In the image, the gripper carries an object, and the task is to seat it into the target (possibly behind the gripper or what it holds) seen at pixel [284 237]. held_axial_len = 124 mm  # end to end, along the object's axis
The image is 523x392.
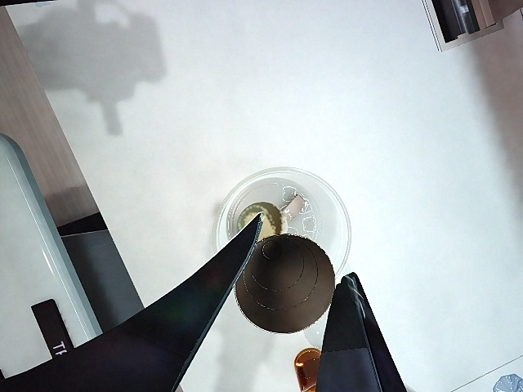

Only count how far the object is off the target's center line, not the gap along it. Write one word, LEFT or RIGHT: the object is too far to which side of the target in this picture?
LEFT

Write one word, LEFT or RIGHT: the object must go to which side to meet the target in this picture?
RIGHT

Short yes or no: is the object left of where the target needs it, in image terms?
Yes

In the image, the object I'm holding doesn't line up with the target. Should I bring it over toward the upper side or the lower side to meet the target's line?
lower

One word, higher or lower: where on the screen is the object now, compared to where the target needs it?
higher

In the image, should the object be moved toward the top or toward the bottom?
Bottom
